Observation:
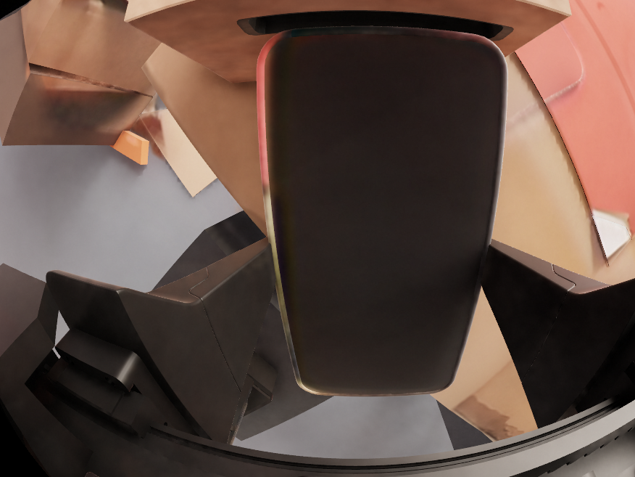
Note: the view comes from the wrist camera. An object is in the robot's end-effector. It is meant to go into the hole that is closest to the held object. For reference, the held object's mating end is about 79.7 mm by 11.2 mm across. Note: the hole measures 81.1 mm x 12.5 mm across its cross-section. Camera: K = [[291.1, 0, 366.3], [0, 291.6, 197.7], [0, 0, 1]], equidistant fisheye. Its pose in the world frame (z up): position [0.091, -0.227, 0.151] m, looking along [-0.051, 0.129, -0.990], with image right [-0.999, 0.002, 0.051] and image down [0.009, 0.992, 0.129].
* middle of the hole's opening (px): [378, 20]
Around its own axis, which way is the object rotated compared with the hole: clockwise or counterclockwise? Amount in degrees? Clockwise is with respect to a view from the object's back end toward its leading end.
counterclockwise, 2°
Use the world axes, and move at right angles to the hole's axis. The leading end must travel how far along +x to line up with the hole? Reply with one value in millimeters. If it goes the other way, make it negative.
2
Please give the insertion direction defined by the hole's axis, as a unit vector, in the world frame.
[0.00, -1.00, 0.00]
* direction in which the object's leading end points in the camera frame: [0.01, -0.95, -0.31]
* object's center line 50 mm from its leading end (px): [382, 183]
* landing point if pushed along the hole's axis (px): [384, 21]
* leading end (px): [384, 28]
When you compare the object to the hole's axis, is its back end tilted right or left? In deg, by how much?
left, 1°
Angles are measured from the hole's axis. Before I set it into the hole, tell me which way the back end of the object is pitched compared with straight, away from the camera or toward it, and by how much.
Away from the camera by 11°
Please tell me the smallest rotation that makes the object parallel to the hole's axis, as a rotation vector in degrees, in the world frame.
[11, 0, 0]
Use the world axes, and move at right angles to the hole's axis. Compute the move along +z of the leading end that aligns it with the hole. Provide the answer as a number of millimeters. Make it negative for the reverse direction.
0
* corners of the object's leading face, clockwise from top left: [273, 28], [492, 34], [480, 40], [283, 36]
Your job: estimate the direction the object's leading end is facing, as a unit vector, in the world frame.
[0.00, -0.98, 0.18]
